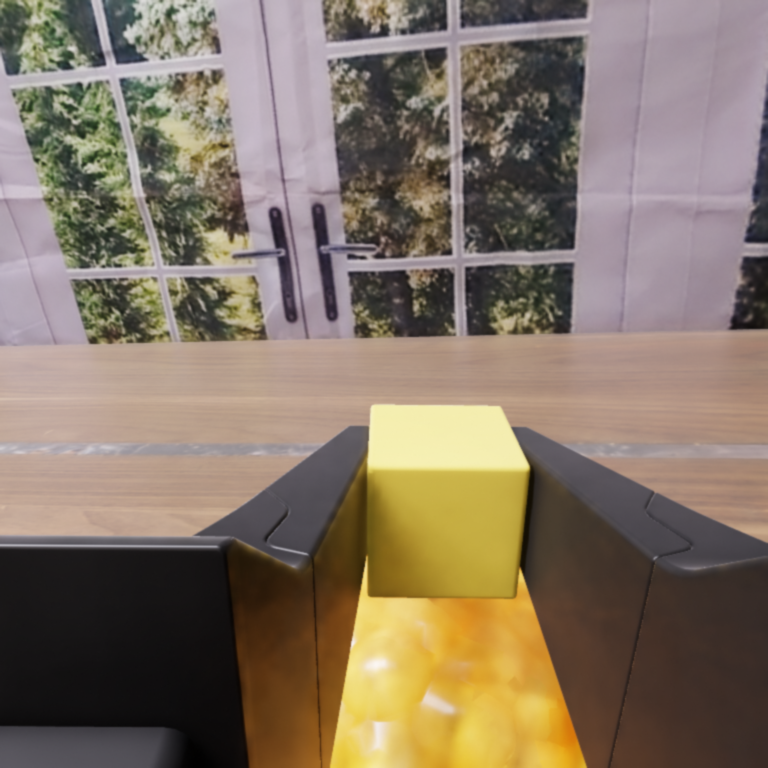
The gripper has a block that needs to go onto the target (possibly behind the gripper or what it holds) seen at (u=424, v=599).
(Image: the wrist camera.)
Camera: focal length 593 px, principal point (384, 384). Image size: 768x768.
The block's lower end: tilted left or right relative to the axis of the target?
left

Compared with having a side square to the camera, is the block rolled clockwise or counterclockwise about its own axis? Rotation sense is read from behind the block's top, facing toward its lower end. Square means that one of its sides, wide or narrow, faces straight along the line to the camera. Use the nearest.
counterclockwise

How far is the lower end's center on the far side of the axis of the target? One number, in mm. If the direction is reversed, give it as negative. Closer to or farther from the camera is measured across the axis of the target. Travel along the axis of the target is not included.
-7

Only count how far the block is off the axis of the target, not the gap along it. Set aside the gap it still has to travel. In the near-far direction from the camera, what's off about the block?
It's too near the camera.

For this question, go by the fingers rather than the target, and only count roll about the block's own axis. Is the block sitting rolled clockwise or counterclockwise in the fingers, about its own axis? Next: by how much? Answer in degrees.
clockwise, 0.2 degrees

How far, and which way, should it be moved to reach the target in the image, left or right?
3 mm left

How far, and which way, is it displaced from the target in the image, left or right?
3 mm right
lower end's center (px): (436, 553)
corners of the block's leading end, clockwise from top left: (370, 516), (492, 517), (517, 600), (367, 599)
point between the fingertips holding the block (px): (426, 453)
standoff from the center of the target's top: 16 mm
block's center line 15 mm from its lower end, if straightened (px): (432, 482)
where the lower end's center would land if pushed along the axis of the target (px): (439, 623)
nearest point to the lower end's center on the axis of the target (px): (420, 532)
